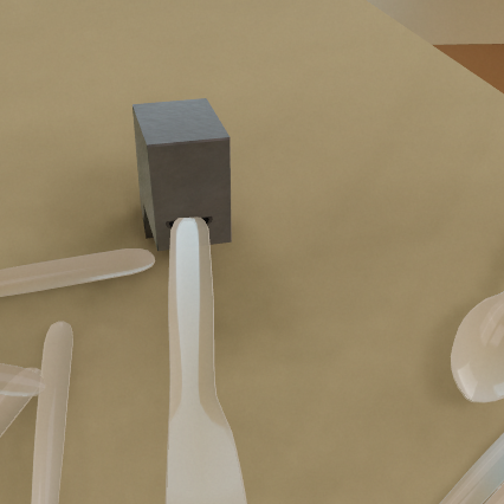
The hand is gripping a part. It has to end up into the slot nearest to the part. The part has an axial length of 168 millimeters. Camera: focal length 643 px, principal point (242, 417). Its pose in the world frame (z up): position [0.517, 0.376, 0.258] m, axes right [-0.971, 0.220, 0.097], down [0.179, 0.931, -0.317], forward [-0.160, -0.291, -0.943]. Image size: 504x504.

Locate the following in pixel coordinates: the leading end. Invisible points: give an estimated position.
(189, 218)
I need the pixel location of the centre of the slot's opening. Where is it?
(189, 225)
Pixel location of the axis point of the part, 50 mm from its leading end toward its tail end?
(192, 306)
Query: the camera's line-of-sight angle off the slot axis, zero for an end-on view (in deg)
29 degrees
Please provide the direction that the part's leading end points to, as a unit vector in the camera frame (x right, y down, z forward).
[-0.08, -0.69, 0.72]
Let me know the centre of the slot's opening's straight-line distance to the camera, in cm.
21.9 cm
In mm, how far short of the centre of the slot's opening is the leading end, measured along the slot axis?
1 mm
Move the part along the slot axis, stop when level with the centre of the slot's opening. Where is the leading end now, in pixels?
(188, 216)
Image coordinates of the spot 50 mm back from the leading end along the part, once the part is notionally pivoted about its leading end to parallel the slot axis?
(223, 304)
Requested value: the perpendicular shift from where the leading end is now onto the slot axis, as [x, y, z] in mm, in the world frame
[0.0, 1.4, -2.7]
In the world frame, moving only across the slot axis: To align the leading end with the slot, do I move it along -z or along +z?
-z
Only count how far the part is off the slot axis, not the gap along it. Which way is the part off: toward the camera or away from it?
Toward the camera, 3 mm.
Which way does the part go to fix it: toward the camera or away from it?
Away from the camera, 3 mm.
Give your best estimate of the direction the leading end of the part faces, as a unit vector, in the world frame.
[-0.16, -0.87, -0.47]
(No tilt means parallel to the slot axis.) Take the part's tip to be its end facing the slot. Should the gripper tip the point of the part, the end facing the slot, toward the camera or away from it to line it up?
Toward the camera
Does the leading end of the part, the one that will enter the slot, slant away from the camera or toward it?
away
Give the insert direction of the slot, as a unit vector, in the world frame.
[0.00, -0.88, -0.47]
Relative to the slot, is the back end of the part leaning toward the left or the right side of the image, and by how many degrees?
Toward the left side, 9 degrees
